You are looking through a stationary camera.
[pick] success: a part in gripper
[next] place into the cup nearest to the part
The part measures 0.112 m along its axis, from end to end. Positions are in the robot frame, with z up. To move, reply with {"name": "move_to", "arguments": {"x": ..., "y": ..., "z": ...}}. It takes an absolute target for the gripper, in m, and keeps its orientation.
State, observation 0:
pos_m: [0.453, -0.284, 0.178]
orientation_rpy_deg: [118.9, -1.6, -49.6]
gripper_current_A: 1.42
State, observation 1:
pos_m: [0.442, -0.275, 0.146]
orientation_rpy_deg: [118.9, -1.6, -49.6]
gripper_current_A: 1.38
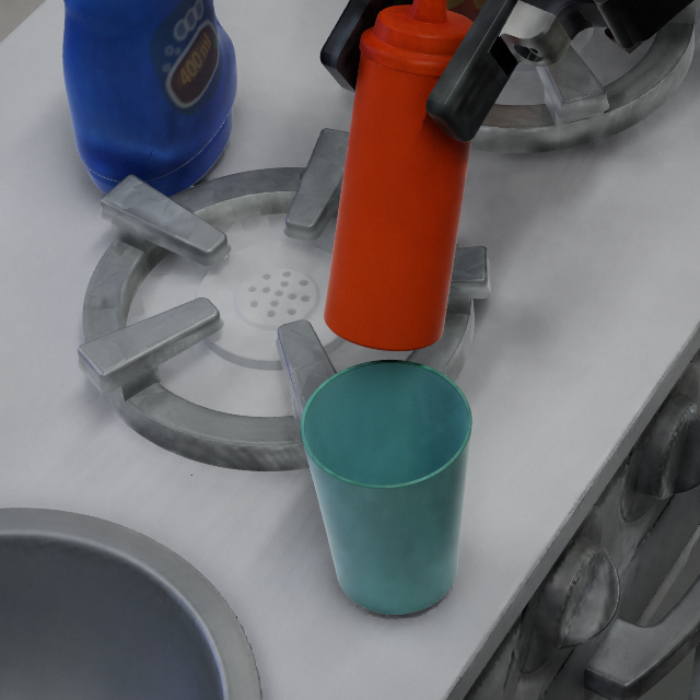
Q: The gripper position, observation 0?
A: [0.453, -0.284, 0.178]

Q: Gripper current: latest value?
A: 1.38 A

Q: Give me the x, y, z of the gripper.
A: [0.442, -0.275, 0.146]
